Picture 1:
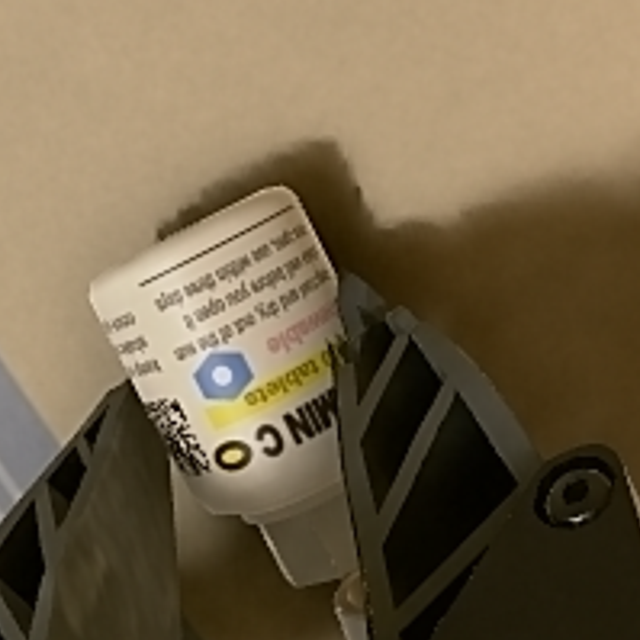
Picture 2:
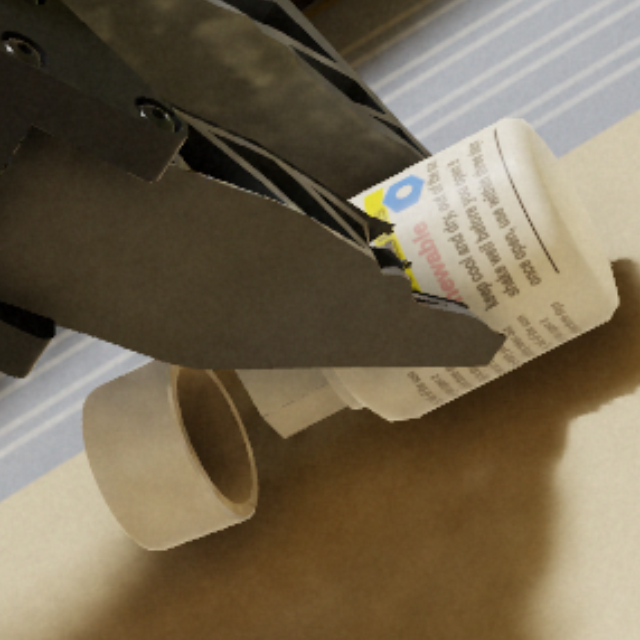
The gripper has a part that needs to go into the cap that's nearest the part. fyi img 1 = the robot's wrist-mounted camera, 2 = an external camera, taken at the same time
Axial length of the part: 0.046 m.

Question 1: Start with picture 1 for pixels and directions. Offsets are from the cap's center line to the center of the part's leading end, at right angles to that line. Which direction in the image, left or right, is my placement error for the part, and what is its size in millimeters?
Left, 7.8 mm

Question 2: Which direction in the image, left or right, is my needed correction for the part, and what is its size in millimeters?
Right, 7.8 mm

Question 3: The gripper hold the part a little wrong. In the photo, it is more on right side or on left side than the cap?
Left side

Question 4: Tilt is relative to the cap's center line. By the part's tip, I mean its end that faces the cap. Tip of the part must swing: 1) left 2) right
1

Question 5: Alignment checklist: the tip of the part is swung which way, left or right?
right

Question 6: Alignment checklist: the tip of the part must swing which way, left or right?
left

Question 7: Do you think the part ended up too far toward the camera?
No
